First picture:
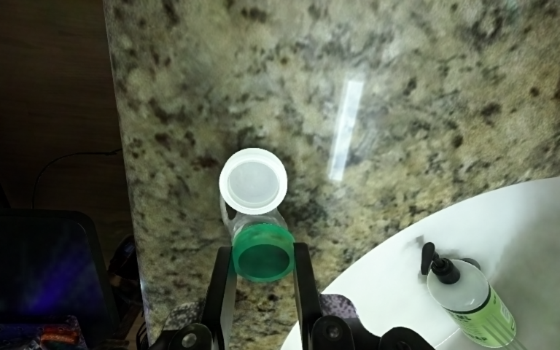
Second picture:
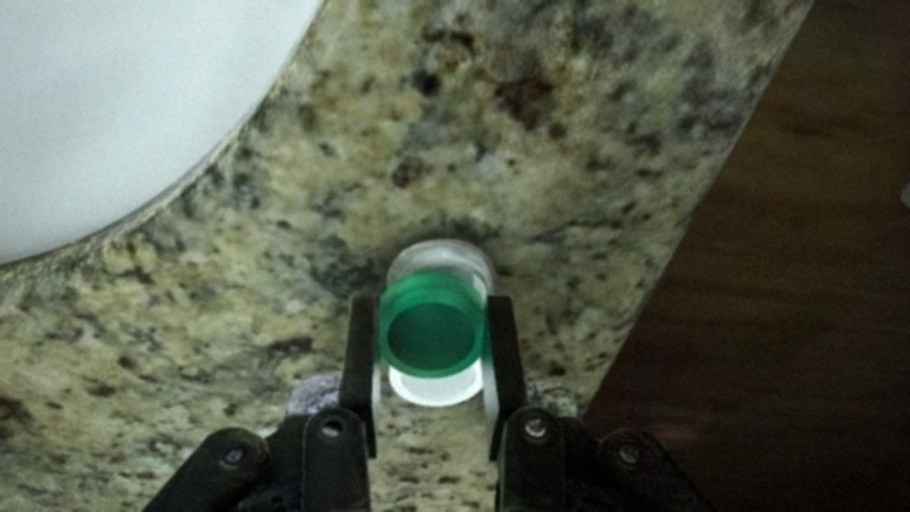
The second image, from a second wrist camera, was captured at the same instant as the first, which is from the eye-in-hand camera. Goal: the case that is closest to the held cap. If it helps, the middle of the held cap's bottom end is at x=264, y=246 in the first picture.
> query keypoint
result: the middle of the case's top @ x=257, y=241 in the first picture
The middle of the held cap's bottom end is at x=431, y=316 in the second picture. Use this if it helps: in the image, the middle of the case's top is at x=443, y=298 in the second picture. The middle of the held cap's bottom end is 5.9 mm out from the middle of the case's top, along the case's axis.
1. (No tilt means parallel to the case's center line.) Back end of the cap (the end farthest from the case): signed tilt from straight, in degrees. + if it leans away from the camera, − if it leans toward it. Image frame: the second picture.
-9°

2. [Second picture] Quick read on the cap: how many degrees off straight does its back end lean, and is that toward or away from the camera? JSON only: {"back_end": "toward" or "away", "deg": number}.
{"back_end": "toward", "deg": 9}

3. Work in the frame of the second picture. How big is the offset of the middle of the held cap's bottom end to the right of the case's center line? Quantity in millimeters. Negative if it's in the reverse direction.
-3.7

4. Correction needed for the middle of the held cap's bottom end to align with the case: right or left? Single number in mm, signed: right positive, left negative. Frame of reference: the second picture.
3.7

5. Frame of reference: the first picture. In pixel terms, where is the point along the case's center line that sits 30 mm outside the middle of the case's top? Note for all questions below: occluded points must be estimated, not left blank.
x=253, y=289

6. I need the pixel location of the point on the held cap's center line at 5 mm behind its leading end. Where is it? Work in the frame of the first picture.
x=264, y=254

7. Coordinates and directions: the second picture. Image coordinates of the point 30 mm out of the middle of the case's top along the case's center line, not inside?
x=448, y=383

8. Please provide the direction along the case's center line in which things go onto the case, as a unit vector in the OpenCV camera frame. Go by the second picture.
[-0.05, -0.66, 0.75]

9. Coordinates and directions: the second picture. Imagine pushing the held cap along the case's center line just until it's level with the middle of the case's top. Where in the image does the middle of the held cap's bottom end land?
x=430, y=301

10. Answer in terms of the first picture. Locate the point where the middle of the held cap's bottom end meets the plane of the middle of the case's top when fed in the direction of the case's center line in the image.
x=264, y=239

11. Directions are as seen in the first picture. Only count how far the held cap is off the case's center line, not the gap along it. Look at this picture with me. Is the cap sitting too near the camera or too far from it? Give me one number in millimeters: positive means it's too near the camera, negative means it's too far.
+1.7 mm

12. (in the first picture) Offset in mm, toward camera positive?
1.7 mm
